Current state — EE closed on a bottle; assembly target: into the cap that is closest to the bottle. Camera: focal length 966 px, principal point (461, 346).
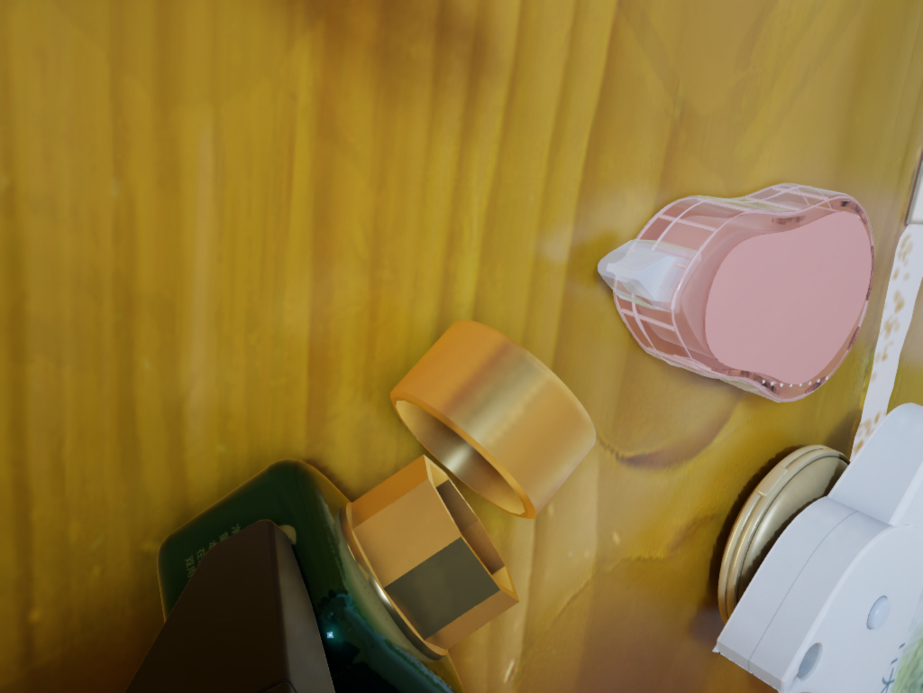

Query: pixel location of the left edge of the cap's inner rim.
(395, 402)
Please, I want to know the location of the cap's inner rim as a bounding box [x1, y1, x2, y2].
[396, 400, 524, 514]
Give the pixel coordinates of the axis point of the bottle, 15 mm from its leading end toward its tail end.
(389, 582)
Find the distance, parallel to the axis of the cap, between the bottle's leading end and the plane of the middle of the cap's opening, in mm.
8.1 mm
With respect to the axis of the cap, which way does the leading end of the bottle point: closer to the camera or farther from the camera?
Closer
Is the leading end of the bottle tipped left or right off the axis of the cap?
Right
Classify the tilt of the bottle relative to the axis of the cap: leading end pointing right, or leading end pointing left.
Right
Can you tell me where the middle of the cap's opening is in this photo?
(459, 458)
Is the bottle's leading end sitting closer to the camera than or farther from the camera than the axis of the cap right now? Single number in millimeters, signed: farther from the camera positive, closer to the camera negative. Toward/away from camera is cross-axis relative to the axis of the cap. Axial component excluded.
-9.5
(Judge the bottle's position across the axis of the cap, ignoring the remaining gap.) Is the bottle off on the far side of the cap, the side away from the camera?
No
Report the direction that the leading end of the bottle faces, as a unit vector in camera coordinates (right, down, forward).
[0.82, -0.57, -0.02]
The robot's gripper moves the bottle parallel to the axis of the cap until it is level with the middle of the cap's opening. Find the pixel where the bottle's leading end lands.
(507, 484)
